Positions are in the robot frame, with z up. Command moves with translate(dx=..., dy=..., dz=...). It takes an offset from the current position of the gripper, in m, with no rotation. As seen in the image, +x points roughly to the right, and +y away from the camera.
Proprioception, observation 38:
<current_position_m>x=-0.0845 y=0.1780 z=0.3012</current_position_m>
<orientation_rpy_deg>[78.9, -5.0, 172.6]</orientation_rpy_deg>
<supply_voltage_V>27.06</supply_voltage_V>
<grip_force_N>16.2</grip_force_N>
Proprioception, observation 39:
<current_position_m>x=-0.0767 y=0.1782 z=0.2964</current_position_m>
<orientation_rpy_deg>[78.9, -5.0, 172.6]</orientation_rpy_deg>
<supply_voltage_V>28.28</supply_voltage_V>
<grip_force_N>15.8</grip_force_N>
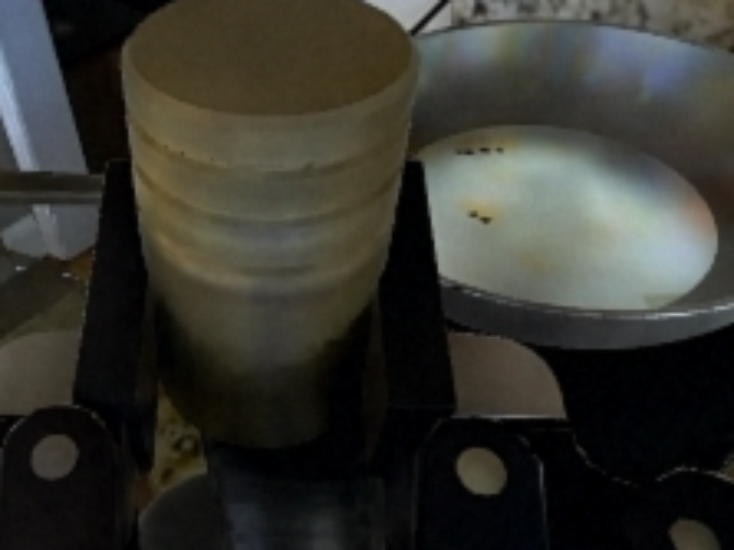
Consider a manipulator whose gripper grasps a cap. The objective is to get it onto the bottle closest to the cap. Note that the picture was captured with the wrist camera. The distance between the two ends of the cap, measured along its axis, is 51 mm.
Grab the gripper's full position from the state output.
x=-0.0767 y=0.1782 z=0.2964
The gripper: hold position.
translate(dx=0.0000, dy=0.0000, dz=0.0000)
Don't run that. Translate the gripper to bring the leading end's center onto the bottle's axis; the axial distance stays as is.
translate(dx=0.0032, dy=0.0021, dz=0.0000)
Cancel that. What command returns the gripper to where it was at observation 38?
translate(dx=-0.0078, dy=-0.0002, dz=0.0048)
